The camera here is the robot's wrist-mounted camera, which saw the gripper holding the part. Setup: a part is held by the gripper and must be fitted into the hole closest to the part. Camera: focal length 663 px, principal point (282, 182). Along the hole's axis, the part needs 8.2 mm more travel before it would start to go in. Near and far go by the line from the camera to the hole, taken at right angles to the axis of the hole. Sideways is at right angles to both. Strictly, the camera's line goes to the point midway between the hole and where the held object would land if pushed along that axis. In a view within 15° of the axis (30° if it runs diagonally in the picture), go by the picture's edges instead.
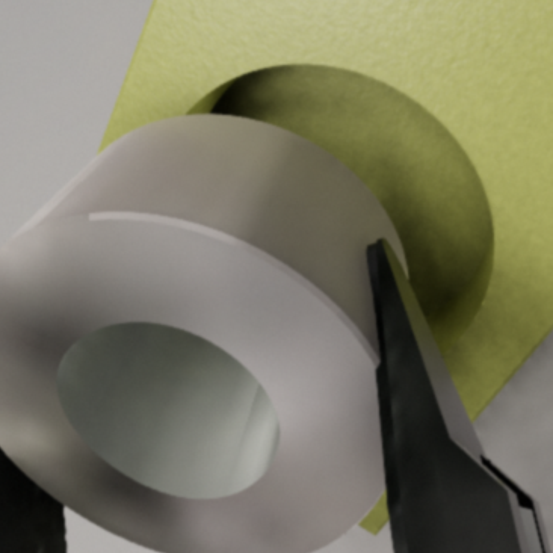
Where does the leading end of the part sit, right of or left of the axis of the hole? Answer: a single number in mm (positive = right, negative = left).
-7.9

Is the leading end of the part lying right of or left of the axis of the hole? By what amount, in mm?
7.9 mm left

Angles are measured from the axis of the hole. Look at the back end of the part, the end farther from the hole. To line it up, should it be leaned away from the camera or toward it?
Toward it

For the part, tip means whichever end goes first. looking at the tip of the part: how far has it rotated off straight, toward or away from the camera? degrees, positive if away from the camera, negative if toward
-3.0°

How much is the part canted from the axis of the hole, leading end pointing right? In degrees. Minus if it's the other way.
-7.9

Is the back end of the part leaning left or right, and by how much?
Right, 7.9°

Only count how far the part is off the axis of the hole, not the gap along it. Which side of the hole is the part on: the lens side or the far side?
the far side

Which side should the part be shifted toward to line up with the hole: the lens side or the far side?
the lens side
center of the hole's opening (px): (309, 239)
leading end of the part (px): (229, 277)
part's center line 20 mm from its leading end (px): (194, 353)
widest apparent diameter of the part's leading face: 354 px
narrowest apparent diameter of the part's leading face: 280 px
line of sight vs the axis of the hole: 29.2°
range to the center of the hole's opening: 12.1 cm
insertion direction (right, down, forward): [0.29, -0.34, 0.89]
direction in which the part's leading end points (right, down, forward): [0.20, -0.45, 0.87]
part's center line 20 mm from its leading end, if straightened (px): (182, 339)
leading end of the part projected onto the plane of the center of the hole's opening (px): (245, 257)
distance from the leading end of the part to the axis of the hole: 13.6 mm
